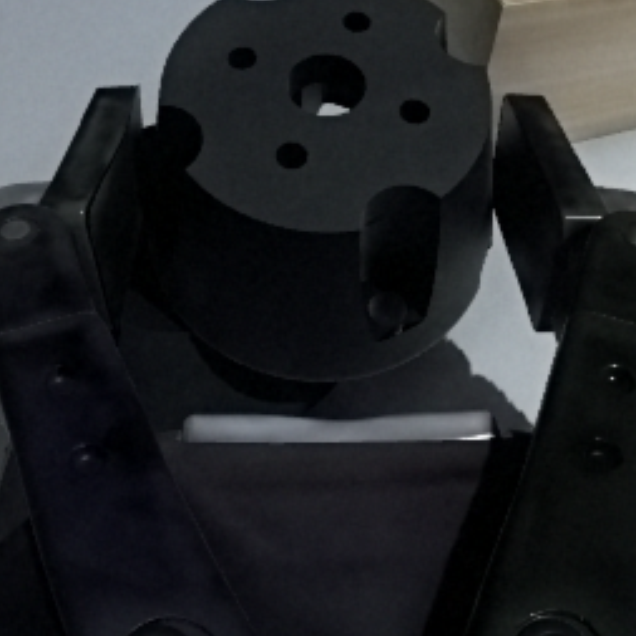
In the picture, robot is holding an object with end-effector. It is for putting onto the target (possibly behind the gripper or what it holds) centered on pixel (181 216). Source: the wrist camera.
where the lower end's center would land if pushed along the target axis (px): (320, 224)
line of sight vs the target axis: 34°
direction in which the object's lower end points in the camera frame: [-0.06, 0.59, 0.81]
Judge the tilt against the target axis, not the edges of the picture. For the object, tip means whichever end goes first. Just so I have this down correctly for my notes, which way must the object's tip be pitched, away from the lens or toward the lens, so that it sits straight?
Toward
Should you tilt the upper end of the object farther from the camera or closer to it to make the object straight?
farther
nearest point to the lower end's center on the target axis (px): (179, 207)
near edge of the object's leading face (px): (347, 379)
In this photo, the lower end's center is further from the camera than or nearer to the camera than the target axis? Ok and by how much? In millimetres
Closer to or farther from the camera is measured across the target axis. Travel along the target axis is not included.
nearer, 5 mm
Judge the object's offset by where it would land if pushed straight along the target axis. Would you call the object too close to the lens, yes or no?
Yes
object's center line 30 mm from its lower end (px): (324, 115)
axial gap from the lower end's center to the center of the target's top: 3 mm
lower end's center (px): (320, 215)
